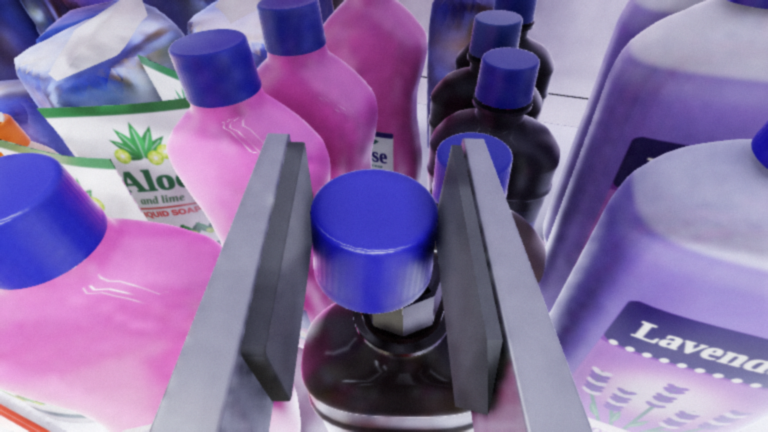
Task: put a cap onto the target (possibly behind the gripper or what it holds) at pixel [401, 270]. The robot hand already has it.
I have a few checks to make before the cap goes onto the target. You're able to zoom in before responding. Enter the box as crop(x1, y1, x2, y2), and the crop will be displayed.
crop(250, 110, 530, 390)
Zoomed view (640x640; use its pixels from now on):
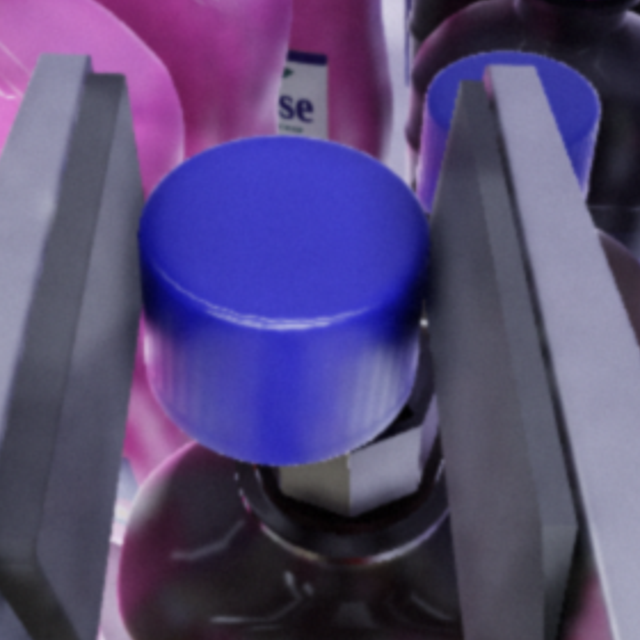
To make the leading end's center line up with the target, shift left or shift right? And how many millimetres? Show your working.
Leading end at x=281, y=350, target at x=346, y=366
Gap along the axis ≈ 10.4 mm
Pushed straight on, it lands at x=287, y=407
Its miss has a component of 61.1 px left
Scale that way ≈ 8.58 px/mm
Offset = 61.1 / 8.58 = 7.1 mm
Final answer: right, 7.1 mm
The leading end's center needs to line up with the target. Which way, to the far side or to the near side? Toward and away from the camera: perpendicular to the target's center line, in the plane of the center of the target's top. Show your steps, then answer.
Leading end at x=281, y=350, target at x=346, y=366
Gap along the axis ≈ 10.4 mm
Pushed straight on, it lands at x=287, y=407
Its miss has a component of 37.2 px to the near side
Scale that way ≈ 7.04 px/mm
Offset = 37.2 / 7.04 = 5.3 mm
Final answer: far side
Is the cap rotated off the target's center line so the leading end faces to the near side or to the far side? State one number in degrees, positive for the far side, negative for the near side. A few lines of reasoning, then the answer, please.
If it were straight, the cap would be seen about 38° from end-on
It's seen about 40° from end-on
Its tail end leans 40 - 38 = 2° to the far side, so its leading end points to the near side
Final answer: -2
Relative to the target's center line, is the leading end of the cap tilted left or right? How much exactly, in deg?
left, 5°
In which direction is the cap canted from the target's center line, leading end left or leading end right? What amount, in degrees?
left, 5°
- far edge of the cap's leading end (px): x=279, y=257
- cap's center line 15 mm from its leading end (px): x=284, y=248
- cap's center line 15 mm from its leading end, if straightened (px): x=272, y=251
